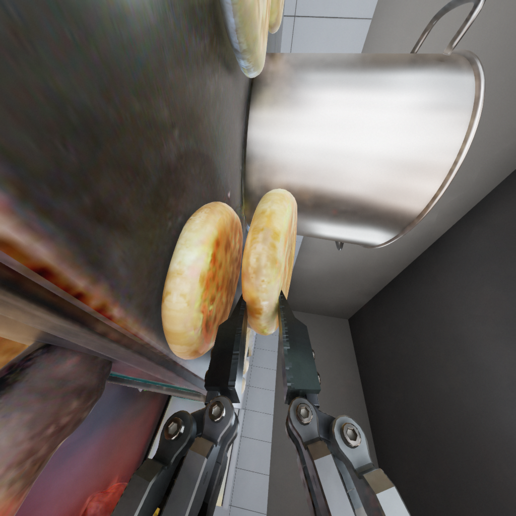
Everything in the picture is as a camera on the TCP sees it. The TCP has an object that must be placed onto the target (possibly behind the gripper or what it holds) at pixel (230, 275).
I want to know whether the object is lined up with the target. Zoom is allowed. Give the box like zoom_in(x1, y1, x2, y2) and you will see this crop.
zoom_in(60, 170, 320, 430)
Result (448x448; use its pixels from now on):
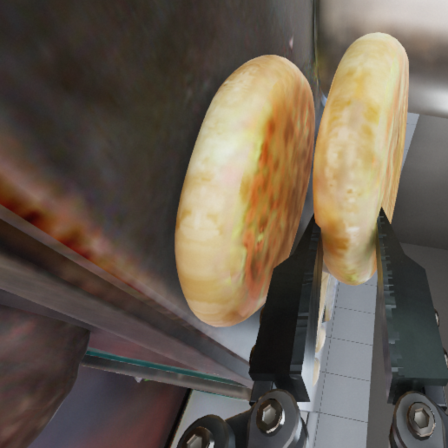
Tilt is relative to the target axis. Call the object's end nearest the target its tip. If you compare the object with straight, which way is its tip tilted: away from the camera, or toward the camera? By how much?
Away from the camera, 12 degrees
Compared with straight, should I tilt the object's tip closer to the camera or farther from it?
Closer to the camera.
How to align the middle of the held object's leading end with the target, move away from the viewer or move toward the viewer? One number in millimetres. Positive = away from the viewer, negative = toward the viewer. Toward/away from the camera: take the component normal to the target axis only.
-12
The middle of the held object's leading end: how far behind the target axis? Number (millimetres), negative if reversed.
+12
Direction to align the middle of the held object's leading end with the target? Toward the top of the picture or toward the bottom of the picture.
Down
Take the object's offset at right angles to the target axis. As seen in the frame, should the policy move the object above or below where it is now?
Below
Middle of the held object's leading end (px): [349, 153]
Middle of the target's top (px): [292, 182]
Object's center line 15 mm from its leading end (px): [377, 156]
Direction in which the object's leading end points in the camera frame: [-0.96, -0.12, 0.27]
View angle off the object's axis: 76°
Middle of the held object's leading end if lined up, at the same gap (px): [343, 190]
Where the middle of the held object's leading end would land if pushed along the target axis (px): [303, 146]
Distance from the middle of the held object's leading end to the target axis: 22 mm
